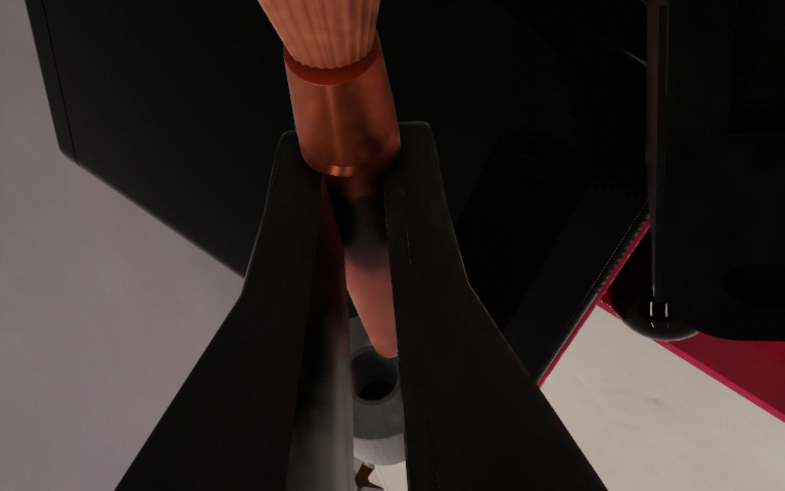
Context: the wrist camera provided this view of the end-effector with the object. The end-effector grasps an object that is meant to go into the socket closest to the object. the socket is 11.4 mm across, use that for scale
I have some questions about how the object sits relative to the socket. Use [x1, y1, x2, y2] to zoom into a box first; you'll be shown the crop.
[290, 260, 470, 440]
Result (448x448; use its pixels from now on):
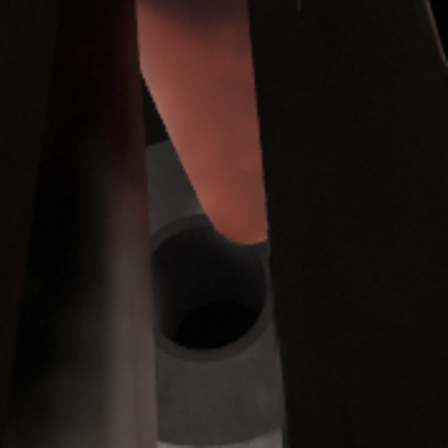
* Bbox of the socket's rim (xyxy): [142, 226, 266, 349]
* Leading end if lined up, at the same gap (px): (183, 218)
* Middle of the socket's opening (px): (204, 287)
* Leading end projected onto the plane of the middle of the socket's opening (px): (261, 280)

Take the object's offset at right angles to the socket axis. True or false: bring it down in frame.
True

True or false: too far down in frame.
False

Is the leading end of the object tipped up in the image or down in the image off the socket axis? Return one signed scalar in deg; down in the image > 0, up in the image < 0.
5
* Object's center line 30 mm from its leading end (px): (222, 66)
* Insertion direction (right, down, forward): [0.04, 0.34, 0.94]

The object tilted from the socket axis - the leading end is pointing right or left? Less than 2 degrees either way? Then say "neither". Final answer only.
neither
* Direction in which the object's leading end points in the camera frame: [0.06, 0.42, 0.90]
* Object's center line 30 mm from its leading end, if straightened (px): (231, 105)
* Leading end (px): (249, 210)
